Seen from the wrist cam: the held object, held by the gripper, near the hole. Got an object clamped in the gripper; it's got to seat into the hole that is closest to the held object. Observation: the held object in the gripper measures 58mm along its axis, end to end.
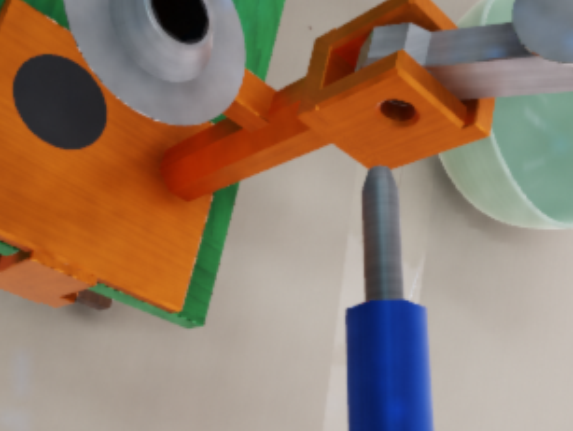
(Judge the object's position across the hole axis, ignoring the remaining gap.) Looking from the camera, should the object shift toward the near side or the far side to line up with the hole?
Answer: Far side
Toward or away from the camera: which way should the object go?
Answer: Away from the camera
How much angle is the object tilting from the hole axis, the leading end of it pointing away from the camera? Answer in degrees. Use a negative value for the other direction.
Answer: +1
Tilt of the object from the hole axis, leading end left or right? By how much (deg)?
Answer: 12° left
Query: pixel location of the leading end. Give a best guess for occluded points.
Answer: (379, 170)
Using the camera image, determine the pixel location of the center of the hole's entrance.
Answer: (397, 113)
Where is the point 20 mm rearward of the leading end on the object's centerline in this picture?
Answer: (384, 285)
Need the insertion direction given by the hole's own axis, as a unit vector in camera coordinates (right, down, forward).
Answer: [0.20, -0.94, 0.28]
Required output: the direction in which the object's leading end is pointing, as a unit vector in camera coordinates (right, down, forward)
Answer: [-0.02, -0.95, 0.31]
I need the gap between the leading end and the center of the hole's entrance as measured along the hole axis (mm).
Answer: 16
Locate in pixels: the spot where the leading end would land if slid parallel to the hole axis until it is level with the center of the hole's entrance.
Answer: (396, 84)
